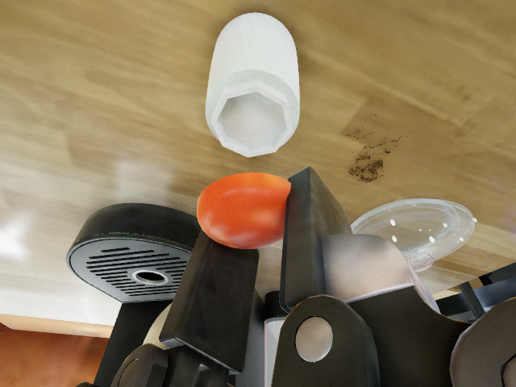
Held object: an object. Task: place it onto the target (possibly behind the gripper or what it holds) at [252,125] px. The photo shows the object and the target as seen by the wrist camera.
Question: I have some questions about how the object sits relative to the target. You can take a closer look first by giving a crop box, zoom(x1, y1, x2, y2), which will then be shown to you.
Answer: zoom(150, 50, 370, 270)
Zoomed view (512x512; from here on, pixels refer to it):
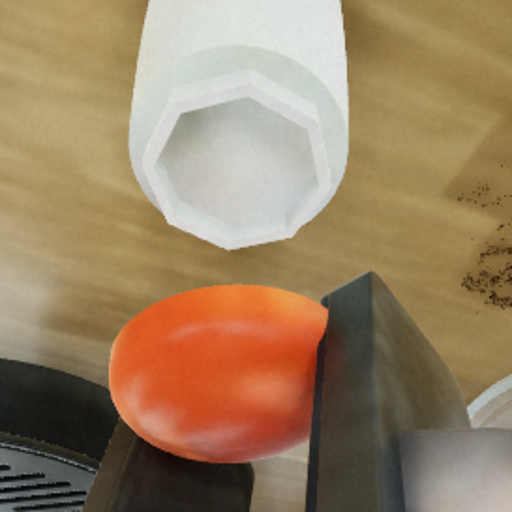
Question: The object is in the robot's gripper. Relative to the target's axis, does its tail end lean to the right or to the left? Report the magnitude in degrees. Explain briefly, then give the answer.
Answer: Leading end at (232, 362)
10 mm back along its center line: (236, 435)
If it were straight, that would be at (228, 432)
The difference has a component of 7.8 px to the right
At about 8.9 px/mm, that's 7.8 / 8.9 = 0.9 mm
Its tail end leans asin(0.9 / 10) = 5° that way, so its leading end points to the left
Answer: Right, 5°
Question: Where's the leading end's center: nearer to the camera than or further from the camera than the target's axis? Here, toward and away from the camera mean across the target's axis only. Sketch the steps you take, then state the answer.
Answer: Leading end at (232, 362), target at (237, 176)
Gap along the axis ≈ 18.3 mm
Pushed straight on, it lands at (236, 264)
Its miss has a component of 87.4 px further from the camera
Scale that way ≈ 5.99 px/mm
Offset = 87.4 / 5.99 = 14.6 mm
Answer: Further
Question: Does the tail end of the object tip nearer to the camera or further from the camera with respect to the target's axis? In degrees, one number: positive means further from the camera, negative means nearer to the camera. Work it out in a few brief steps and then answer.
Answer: If it were straight, the object would be seen about 51° from end-on
It's seen about 55° from end-on
Its tail end leans 55 - 51 = 4° further from the camera, so its leading end points nearer to the camera
Answer: 4
